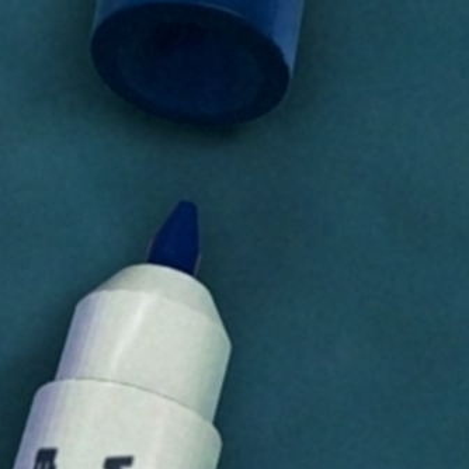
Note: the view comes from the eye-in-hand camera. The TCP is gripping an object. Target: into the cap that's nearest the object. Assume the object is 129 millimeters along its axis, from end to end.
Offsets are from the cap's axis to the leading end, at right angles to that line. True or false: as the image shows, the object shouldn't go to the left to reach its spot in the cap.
False
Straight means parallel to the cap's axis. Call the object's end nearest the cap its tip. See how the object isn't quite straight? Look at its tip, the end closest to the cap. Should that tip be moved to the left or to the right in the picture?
Left
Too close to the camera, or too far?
Too close.
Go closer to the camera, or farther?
Farther.
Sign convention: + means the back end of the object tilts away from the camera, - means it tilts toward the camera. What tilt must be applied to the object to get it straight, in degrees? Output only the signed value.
+3.3
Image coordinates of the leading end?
(186, 207)
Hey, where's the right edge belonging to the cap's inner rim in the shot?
(260, 85)
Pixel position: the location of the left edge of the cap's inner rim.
(117, 56)
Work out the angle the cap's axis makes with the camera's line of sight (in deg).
56.5°
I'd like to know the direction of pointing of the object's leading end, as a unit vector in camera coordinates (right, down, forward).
[0.24, -0.93, 0.27]
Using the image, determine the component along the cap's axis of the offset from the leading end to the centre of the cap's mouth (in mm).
17.4 mm
